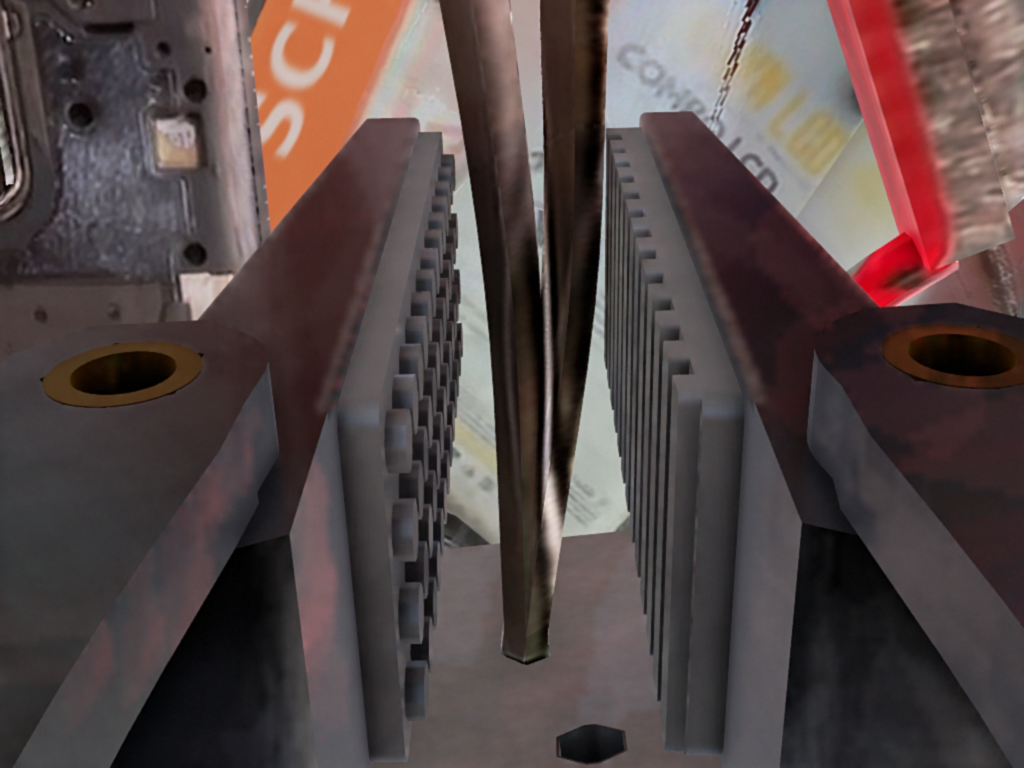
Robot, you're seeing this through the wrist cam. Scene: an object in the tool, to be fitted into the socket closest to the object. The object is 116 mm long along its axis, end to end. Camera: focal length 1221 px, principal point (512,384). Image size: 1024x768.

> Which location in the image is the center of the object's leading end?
(525,649)
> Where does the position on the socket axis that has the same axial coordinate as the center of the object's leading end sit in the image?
(580,646)
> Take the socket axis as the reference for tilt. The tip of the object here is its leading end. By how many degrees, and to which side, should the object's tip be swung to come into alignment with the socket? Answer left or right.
7 degrees, right
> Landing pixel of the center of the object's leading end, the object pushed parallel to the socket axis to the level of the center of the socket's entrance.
(537,746)
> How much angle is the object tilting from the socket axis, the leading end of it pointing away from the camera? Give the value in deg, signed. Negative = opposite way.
+10
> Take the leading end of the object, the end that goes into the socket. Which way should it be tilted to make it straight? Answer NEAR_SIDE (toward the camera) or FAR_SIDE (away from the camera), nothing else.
NEAR_SIDE
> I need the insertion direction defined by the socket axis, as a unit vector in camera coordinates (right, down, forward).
[0.12, 0.95, 0.30]
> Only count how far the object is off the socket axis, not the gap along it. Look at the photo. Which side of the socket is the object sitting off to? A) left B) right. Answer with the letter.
A
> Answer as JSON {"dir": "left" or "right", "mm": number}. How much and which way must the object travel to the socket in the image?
{"dir": "right", "mm": 6}
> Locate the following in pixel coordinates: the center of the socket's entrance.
(591,743)
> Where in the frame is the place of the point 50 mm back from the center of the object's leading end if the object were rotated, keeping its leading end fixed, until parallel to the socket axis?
(463,172)
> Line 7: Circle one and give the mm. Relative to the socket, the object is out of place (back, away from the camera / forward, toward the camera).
Back, away from the camera, 1 mm
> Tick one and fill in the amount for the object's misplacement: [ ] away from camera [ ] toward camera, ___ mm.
Away from camera, 1 mm
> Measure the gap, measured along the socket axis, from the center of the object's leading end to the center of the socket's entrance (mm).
12 mm
